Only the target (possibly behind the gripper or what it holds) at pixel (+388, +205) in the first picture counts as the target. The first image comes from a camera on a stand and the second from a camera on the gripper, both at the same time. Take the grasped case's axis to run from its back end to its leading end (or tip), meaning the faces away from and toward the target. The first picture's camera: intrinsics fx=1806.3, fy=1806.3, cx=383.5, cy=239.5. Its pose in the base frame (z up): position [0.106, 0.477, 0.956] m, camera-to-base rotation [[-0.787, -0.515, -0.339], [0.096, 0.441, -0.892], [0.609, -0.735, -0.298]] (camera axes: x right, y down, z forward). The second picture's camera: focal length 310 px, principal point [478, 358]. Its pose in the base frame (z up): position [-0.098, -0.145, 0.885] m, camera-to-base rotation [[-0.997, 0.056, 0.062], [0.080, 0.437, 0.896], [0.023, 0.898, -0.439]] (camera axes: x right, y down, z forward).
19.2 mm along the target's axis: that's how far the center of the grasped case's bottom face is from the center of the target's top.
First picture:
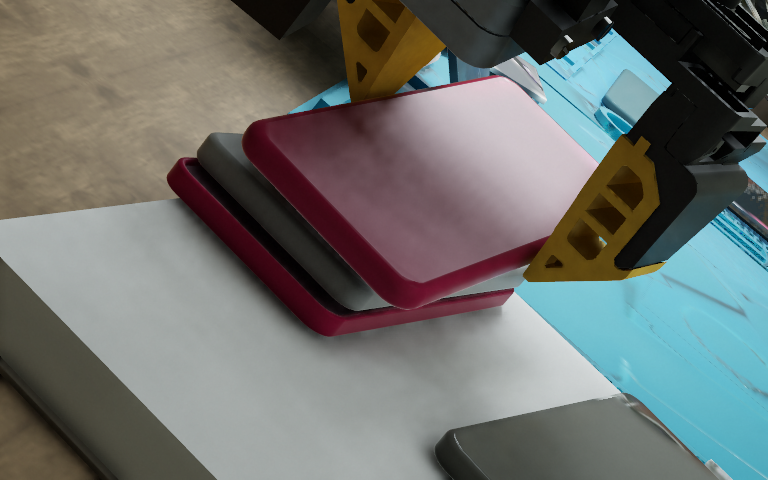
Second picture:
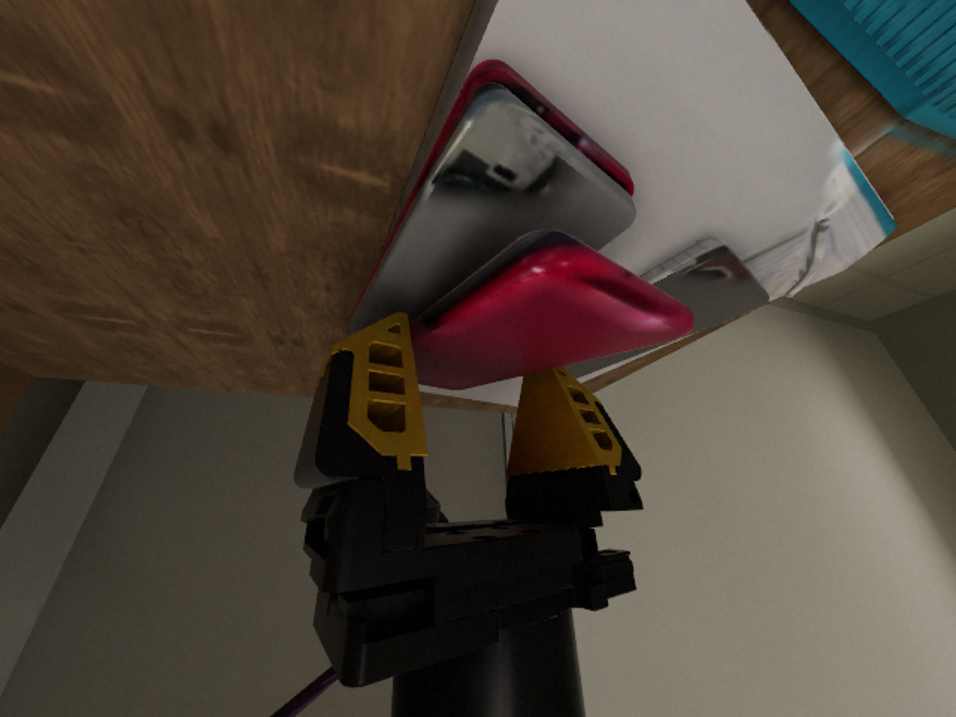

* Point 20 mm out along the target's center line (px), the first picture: [427, 158]
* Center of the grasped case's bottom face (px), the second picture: [477, 342]

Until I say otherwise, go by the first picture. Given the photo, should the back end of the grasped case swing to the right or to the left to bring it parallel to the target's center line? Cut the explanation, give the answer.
Right

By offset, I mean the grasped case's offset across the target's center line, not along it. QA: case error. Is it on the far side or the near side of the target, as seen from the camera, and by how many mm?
Near side, 8.8 mm

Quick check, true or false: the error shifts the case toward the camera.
True
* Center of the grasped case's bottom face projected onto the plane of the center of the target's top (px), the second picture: [476, 308]
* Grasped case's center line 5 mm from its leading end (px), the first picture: [458, 177]

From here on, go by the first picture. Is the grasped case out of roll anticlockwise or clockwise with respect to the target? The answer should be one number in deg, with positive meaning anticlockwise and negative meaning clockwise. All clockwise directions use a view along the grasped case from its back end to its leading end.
0

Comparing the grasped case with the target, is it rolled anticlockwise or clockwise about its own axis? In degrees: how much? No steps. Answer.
0°
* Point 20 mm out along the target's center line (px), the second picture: [457, 331]

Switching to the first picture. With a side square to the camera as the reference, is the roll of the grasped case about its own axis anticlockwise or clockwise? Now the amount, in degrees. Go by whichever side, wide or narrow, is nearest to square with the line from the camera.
18° clockwise
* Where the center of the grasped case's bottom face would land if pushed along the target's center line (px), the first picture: [411, 235]
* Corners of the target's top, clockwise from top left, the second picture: [484, 86], [646, 218], [449, 365], [344, 339]

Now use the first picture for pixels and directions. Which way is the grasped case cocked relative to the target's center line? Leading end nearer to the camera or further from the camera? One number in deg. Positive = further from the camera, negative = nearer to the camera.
+11

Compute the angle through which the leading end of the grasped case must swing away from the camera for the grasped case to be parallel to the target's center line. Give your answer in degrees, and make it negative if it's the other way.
-11
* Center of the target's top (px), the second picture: [458, 293]

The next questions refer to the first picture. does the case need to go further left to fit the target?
yes
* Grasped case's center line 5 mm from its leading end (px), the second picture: [476, 352]
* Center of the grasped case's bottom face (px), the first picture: [449, 188]
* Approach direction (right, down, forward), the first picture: [-0.61, 0.73, 0.30]
